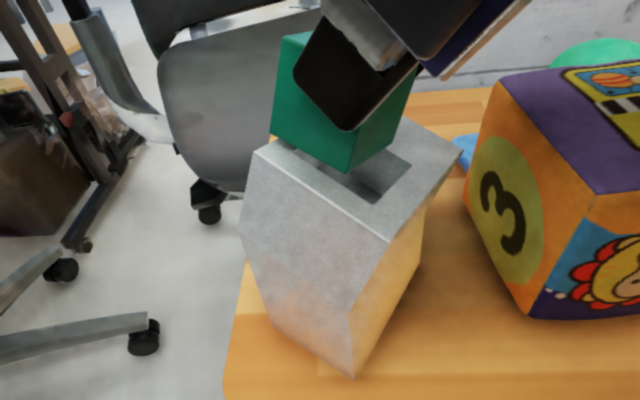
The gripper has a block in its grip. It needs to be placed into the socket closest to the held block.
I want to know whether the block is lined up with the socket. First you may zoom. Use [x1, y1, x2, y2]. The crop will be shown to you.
[180, 40, 490, 350]
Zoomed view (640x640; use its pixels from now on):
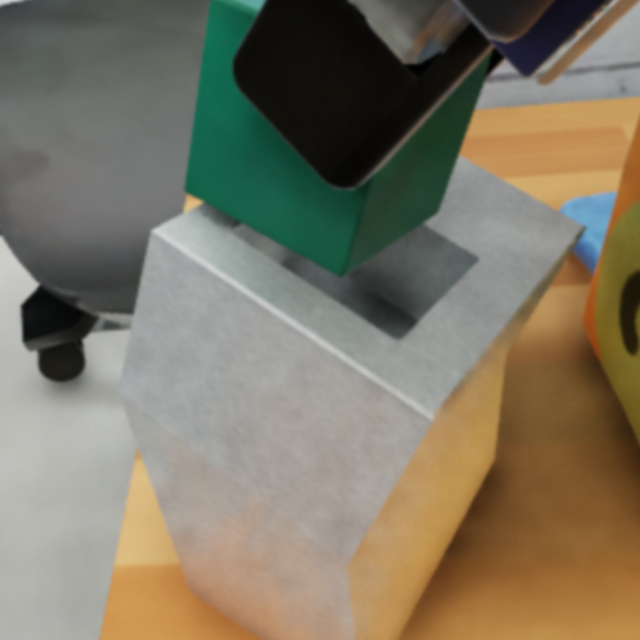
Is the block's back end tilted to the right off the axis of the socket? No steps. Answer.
no
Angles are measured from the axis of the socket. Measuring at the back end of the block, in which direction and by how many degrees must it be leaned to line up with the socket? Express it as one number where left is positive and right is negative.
-6°
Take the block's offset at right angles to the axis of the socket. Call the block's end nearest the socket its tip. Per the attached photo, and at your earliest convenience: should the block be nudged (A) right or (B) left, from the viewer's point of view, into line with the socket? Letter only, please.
A
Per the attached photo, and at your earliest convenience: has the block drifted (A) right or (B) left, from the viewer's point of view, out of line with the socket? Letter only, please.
B
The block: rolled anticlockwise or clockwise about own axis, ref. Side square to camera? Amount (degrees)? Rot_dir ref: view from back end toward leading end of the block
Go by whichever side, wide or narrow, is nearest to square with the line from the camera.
clockwise, 28°
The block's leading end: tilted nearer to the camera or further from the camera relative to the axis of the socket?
nearer
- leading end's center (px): (315, 203)
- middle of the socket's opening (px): (361, 245)
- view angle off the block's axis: 62°
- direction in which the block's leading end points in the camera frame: [-0.19, 0.78, 0.60]
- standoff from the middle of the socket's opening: 3.8 mm
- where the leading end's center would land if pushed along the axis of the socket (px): (308, 223)
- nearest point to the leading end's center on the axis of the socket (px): (369, 226)
